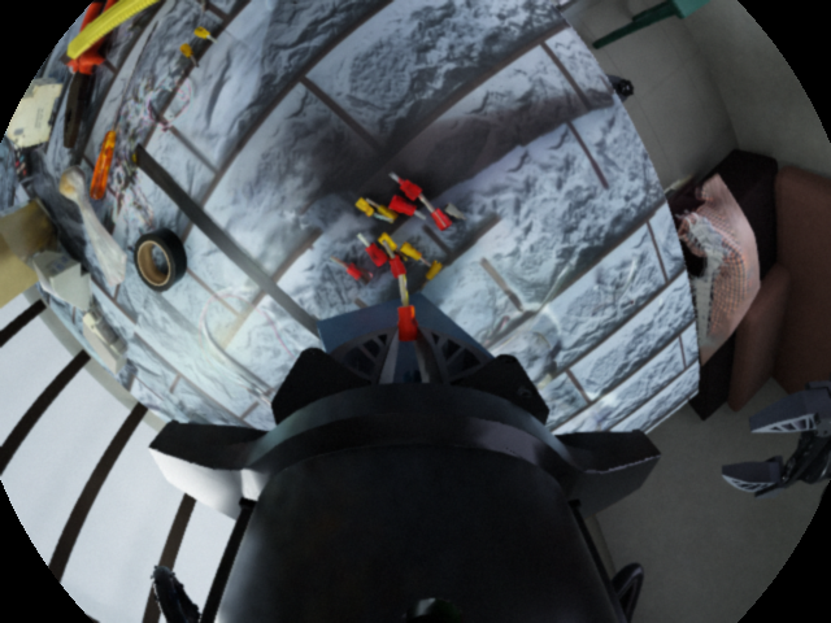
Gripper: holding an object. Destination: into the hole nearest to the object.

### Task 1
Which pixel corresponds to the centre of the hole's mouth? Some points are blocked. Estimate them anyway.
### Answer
(413, 377)

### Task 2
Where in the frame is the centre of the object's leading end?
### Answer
(409, 339)

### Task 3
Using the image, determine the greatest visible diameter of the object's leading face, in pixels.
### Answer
21

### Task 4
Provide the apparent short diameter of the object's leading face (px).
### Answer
4

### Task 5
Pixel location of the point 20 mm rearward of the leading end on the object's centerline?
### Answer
(405, 299)

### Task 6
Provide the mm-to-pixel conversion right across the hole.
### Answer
1.9

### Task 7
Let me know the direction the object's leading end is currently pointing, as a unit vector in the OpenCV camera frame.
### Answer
[0.09, 0.99, 0.10]

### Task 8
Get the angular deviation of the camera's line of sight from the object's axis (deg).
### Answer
79

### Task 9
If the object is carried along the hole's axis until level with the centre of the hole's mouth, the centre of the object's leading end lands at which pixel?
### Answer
(412, 373)

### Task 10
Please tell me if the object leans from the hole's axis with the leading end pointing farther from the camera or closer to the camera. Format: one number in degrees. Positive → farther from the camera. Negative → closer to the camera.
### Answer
-24

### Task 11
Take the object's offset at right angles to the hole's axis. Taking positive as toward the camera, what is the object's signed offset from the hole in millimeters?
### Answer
-3 mm

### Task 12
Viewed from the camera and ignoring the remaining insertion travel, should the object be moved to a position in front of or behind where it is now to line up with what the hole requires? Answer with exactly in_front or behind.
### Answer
in_front
